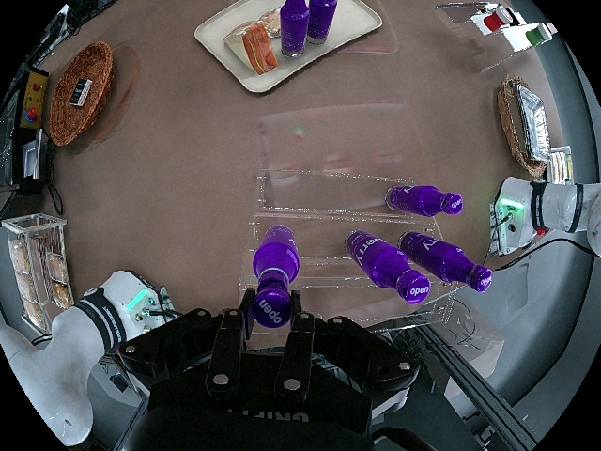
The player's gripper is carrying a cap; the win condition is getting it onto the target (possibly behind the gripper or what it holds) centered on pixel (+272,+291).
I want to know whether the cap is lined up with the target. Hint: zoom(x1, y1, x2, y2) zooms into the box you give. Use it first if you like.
zoom(220, 250, 320, 350)
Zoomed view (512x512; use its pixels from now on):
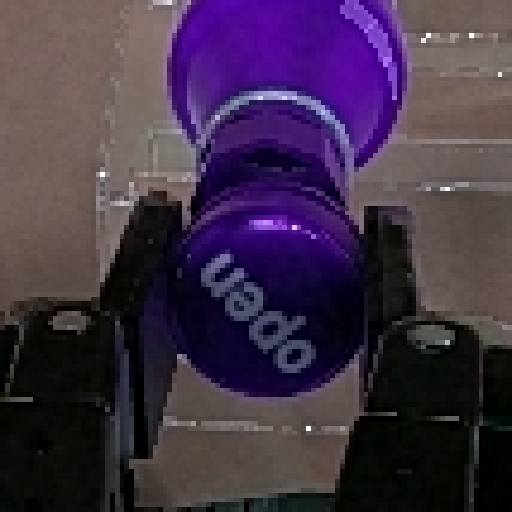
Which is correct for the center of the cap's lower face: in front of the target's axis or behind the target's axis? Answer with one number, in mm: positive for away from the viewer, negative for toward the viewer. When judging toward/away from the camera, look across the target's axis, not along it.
7.4
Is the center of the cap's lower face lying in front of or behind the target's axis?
Behind
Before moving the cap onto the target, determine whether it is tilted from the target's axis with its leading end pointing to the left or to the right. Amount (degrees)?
Right, 3°
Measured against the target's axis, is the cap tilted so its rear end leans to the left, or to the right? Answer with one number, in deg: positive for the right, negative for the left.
-3
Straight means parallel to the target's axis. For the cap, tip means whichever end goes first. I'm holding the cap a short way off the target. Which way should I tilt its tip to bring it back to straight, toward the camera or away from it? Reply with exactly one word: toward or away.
toward
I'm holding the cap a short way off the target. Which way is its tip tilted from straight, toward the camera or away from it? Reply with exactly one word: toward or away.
away
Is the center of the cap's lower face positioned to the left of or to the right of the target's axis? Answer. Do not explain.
Right
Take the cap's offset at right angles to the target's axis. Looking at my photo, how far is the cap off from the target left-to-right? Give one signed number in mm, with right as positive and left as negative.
+2.1 mm
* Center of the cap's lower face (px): (274, 273)
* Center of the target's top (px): (268, 209)
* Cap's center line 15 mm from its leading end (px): (266, 304)
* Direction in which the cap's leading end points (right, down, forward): [-0.04, 0.06, 1.00]
